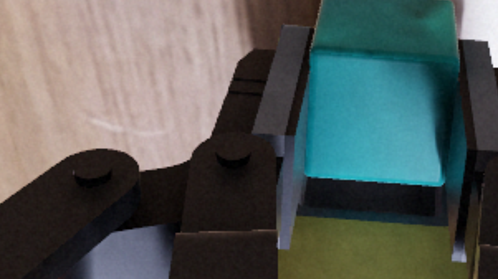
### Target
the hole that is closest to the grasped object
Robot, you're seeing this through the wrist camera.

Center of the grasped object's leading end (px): (376, 143)
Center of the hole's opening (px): (374, 150)
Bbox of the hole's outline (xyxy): [296, 90, 443, 217]
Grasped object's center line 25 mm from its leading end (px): (386, 29)
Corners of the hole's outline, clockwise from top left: (314, 90), (443, 100), (441, 217), (296, 206)
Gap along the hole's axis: 7 mm
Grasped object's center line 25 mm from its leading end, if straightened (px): (383, 62)
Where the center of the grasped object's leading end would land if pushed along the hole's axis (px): (374, 162)

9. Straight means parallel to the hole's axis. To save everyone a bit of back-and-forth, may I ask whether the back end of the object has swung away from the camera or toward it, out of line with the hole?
Away

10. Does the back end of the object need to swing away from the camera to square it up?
No

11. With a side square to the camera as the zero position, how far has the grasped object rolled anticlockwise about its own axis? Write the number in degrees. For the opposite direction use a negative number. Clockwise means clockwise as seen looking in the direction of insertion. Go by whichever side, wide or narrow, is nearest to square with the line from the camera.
1

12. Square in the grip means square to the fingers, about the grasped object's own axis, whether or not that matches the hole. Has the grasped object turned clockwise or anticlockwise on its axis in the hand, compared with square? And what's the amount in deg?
0°

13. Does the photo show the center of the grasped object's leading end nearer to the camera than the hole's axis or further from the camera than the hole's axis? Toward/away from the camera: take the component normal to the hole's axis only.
Nearer

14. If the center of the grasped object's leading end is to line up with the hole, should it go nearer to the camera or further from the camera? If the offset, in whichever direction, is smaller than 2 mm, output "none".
Further
